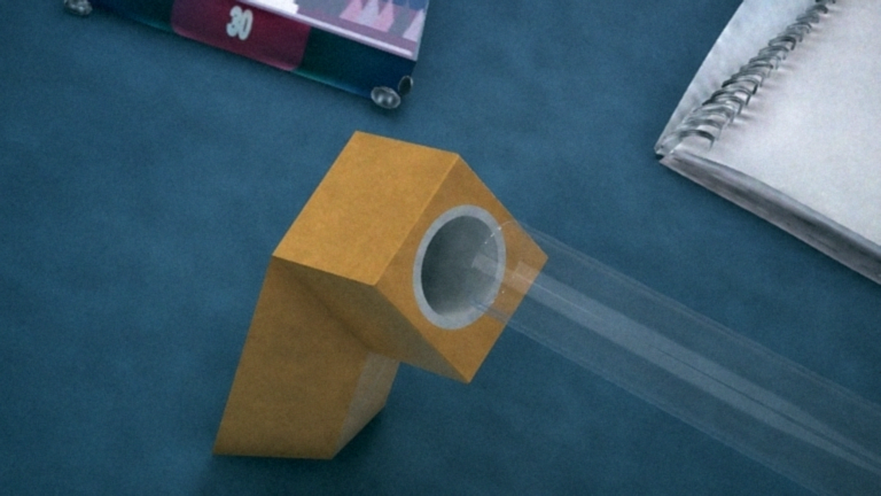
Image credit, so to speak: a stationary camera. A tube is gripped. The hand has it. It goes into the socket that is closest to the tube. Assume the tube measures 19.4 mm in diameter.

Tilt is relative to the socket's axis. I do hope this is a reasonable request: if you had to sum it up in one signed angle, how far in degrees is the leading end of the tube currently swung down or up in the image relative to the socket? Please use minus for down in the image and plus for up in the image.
+11°

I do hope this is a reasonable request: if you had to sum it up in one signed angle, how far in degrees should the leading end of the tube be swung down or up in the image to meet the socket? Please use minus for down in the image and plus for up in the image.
-11°

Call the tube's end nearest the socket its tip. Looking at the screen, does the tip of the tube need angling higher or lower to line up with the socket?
Lower

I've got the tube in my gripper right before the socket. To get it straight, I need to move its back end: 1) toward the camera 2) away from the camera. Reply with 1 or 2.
1

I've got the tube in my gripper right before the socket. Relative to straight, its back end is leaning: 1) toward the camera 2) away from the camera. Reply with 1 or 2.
2

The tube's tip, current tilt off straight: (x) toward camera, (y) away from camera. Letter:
x

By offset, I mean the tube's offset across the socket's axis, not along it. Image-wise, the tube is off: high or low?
High

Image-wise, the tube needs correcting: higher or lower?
Lower

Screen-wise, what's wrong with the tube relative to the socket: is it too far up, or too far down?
It's too far up on the screen.

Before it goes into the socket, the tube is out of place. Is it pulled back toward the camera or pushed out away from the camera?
Pushed out

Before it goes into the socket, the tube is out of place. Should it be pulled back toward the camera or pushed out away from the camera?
Pulled back

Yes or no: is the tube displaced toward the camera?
No
